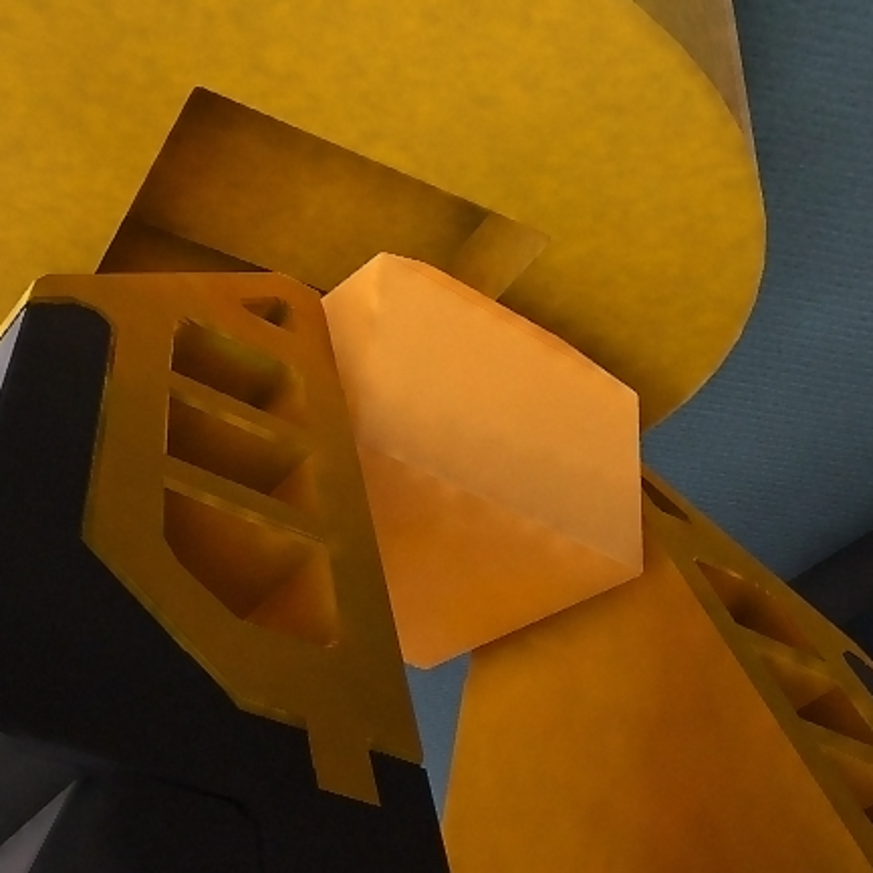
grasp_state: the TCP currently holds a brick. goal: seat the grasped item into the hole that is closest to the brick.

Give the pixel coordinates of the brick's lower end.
(420, 356)
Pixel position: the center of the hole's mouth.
(305, 274)
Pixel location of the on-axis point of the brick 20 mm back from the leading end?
(399, 531)
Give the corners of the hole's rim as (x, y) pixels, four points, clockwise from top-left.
(195, 84), (554, 237), (387, 416), (75, 308)
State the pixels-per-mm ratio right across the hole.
9.8
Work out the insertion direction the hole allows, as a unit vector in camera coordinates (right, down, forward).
[0.02, -0.72, 0.69]
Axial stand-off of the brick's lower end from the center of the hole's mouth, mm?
4.2 mm
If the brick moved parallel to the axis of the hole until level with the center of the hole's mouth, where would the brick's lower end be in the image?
(423, 324)
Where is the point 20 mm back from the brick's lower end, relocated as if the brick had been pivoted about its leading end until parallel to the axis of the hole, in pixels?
(402, 528)
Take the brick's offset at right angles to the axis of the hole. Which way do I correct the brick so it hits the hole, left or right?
left
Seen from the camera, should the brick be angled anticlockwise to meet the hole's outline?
Yes
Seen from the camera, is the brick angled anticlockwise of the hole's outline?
No
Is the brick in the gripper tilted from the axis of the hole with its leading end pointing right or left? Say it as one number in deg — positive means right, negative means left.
1
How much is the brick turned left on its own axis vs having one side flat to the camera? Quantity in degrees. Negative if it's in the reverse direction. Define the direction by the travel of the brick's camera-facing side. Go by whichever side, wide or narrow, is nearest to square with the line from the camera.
-34
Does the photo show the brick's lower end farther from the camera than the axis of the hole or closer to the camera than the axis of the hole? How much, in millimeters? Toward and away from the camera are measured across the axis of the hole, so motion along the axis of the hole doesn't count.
Farther, 5.7 mm
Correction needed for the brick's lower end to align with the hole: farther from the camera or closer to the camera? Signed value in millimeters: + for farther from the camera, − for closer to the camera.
-5.7
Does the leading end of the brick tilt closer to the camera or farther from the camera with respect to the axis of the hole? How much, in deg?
Closer, 1 deg
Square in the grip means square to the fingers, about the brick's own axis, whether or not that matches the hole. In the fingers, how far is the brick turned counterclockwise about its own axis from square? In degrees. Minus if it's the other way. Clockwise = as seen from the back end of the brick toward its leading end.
-3
